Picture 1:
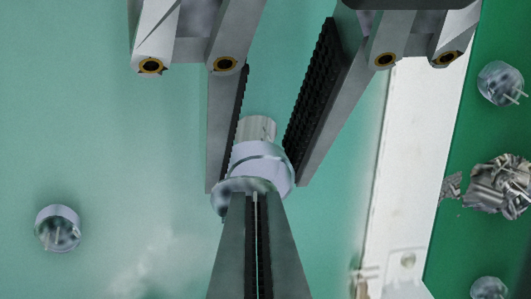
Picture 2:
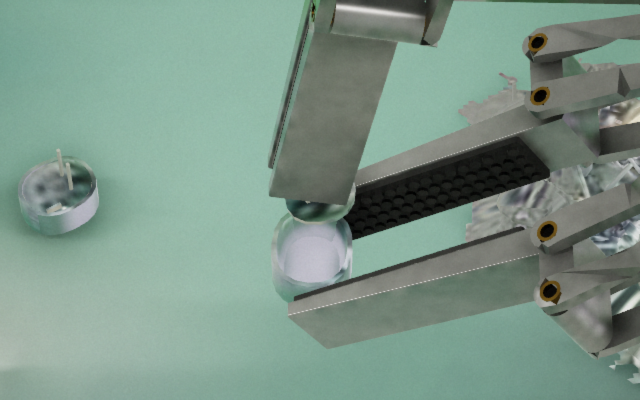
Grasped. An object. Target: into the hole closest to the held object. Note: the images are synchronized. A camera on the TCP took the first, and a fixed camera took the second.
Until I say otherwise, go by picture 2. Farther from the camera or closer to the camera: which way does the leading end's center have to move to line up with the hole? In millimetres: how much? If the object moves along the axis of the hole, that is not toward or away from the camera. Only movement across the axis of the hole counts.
9 mm closer
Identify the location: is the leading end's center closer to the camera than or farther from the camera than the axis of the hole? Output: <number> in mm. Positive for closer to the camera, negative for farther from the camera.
-9
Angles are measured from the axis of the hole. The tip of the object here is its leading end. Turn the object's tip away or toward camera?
away
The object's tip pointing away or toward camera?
toward
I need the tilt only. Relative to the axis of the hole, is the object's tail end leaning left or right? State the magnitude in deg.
8° left
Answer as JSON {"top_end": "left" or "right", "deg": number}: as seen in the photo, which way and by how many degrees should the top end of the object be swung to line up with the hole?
{"top_end": "right", "deg": 8}
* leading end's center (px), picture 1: [244, 197]
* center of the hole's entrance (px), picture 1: [260, 181]
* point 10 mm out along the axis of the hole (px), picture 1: [266, 195]
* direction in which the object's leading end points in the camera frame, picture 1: [-0.03, -0.58, 0.81]
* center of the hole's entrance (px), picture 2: [312, 246]
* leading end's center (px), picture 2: [320, 193]
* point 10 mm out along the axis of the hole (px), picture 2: [312, 227]
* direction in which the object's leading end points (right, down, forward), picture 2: [0.14, 0.70, 0.71]
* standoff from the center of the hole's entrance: 14 mm
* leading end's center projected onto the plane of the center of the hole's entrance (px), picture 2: [319, 220]
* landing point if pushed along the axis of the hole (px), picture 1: [237, 178]
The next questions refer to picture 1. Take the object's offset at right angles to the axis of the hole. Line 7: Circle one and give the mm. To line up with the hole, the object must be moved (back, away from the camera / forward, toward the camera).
Back, away from the camera, 5 mm
